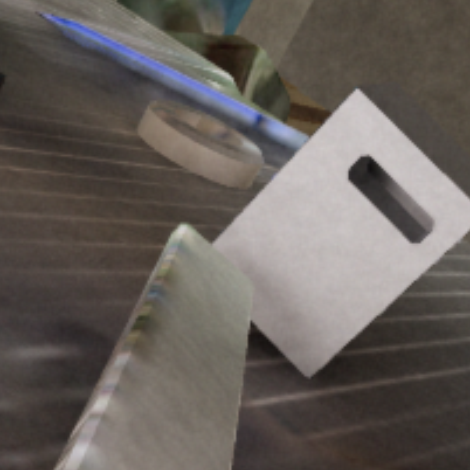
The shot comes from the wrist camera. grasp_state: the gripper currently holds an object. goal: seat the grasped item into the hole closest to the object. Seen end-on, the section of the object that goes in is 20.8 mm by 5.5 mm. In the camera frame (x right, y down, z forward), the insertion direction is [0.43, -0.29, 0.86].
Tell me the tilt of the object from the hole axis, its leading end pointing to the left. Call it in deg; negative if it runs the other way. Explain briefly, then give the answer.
Leading end at [213, 260]
50 mm back along its center line: [194, 330]
If it were straight, that would be at [122, 304]
The difference has a component of 69.1 px to the right
At about 5.53 px/mm, that's 69.1 / 5.53 = 12.5 mm
Its tail end leans asin(12.5 / 50) = 14° that way, so its leading end points to the left
Answer: 14
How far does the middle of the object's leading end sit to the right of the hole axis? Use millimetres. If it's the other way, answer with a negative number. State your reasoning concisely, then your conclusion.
Leading end at [213, 260], hole at [390, 199]
Gap along the axis ≈ 24.1 mm
Pushed straight in, it lands at [246, 244]
Its miss has a component of 140.0 px to the left
Scale that way ≈ 4.53 px/mm
Offset = 140.0 / 4.53 = 30.9 mm
Answer: -30.9
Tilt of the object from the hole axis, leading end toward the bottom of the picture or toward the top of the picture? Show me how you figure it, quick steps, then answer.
Leading end at [213, 260]
50 mm back along its center line: [194, 330]
If it were straight, that would be at [122, 304]
The difference has a component of 21.7 px toward the bottom of the picture
At about 5.78 px/mm, that's 21.7 / 5.78 = 3.8 mm
Its tail end leans asin(3.8 / 50) = 4° that way, so its leading end points toward the top of the picture
Answer: up
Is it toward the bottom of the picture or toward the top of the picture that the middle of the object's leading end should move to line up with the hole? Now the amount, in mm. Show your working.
Leading end at [213, 260], hole at [390, 199]
Gap along the axis ≈ 24.1 mm
Pushed straight in, it lands at [246, 244]
Its miss has a component of 53.3 px toward the bottom of the picture
Scale that way ≈ 4.61 px/mm
Offset = 53.3 / 4.61 = 11.6 mm
Answer: up, 11.6 mm
